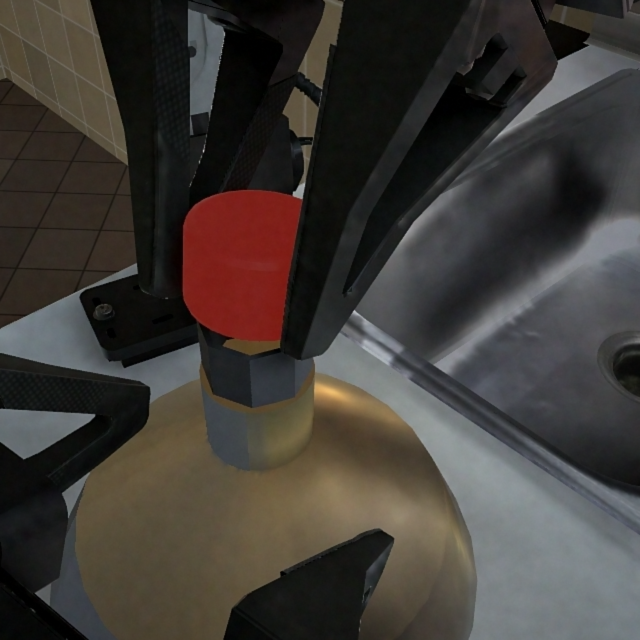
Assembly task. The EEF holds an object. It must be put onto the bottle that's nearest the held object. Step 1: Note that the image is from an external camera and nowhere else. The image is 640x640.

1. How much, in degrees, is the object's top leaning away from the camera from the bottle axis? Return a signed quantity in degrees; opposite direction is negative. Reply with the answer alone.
+7.1

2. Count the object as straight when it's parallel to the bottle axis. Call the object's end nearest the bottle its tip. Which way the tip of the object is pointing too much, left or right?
It points too much to the left.

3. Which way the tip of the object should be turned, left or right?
It should be turned to the right.

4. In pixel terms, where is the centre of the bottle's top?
(254, 317)

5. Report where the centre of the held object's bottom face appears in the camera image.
(256, 300)

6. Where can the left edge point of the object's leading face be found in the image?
(183, 298)

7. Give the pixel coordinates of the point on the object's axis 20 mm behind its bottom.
(262, 221)

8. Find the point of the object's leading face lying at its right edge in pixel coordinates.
(326, 303)

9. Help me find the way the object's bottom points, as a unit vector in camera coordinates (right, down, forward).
[-0.12, 0.81, 0.58]

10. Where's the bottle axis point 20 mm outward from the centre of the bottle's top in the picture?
(251, 247)

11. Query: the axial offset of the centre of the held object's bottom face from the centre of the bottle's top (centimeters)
0.51 cm

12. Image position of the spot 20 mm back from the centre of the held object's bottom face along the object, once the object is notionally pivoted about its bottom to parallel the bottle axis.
(252, 227)

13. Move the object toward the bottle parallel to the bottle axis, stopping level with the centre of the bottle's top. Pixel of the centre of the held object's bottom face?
(256, 317)
